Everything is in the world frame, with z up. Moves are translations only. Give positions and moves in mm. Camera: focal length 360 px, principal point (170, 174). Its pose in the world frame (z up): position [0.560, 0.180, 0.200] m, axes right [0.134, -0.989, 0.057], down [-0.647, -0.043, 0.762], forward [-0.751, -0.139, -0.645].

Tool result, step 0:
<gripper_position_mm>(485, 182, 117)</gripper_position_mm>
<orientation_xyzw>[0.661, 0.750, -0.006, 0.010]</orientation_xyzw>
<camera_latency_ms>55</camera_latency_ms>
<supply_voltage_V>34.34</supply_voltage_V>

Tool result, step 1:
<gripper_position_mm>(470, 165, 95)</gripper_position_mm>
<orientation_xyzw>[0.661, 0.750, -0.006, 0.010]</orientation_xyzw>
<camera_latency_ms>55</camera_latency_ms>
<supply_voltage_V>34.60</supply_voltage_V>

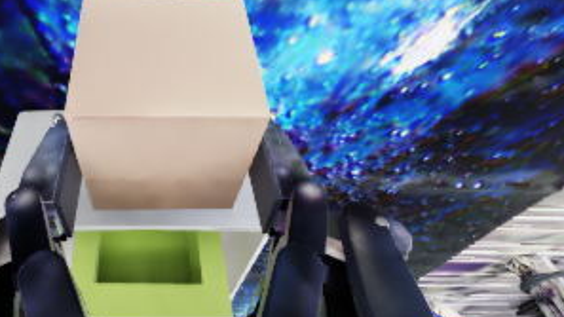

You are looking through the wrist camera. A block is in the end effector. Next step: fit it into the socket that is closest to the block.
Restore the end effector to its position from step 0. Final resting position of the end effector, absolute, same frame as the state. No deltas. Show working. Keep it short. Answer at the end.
Now at (470, 165, 95)
Move by (15, 17, 22)
x: 470 + 15 = 485
y: 165 + 17 = 182
z: 95 + 22 = 117
Answer: (485, 182, 117)
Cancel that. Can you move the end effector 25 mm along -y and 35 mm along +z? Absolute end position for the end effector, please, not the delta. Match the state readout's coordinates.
(470, 140, 130)
